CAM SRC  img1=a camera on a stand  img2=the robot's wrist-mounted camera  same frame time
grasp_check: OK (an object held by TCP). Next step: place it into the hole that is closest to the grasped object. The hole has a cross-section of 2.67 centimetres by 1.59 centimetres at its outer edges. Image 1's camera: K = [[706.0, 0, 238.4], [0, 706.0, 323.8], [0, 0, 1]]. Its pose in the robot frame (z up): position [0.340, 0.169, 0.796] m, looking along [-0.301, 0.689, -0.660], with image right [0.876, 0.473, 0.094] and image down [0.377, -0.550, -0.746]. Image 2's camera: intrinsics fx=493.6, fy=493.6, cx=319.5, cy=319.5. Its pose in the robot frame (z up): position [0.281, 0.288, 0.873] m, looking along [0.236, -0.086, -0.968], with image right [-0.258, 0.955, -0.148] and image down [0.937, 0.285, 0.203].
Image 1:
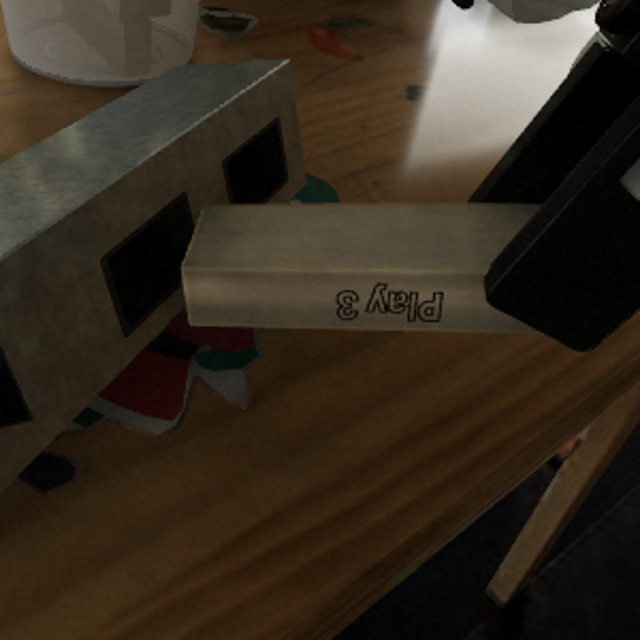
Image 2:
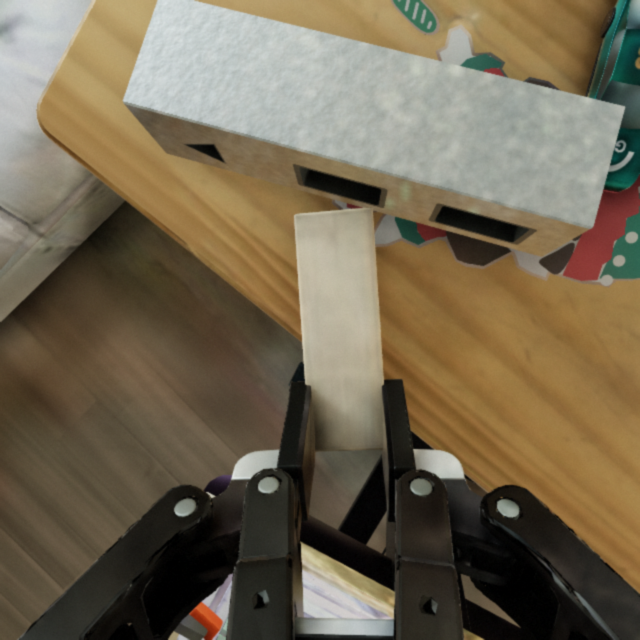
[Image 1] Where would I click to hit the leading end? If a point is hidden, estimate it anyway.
(196, 262)

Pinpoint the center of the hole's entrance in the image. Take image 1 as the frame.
(156, 261)

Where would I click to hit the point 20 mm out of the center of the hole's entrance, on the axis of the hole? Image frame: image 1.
(240, 270)

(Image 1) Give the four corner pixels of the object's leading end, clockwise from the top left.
(203, 202), (210, 259), (188, 327), (179, 267)

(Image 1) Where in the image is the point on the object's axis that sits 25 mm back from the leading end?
(321, 263)

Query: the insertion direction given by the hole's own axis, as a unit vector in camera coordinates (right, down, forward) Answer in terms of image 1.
[-0.86, -0.13, 0.49]

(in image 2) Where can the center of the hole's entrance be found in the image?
(340, 187)

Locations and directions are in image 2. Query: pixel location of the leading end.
(334, 214)

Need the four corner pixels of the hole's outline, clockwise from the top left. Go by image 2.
(298, 166), (381, 189), (378, 205), (303, 185)

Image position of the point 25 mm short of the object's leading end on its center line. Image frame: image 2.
(339, 291)

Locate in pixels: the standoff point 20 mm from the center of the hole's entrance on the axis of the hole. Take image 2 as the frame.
(322, 244)

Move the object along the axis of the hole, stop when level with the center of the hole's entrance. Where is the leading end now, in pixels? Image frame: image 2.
(342, 187)

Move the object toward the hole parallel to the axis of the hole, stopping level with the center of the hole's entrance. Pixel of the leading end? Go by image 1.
(158, 258)

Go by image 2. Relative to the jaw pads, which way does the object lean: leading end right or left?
Left

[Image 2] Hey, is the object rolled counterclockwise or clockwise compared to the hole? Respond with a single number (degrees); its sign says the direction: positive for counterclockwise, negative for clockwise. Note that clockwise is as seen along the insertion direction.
2

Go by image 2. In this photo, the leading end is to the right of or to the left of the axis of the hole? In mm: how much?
Right, 1 mm

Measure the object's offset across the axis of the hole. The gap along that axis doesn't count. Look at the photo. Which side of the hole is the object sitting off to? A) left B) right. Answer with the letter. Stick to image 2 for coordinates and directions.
B

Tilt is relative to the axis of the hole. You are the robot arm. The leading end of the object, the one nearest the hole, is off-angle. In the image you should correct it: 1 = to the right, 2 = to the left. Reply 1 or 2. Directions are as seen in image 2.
1

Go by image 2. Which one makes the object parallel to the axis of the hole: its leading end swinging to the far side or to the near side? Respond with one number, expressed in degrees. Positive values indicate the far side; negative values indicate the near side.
4

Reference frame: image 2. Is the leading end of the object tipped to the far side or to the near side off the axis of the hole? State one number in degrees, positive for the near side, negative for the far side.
4
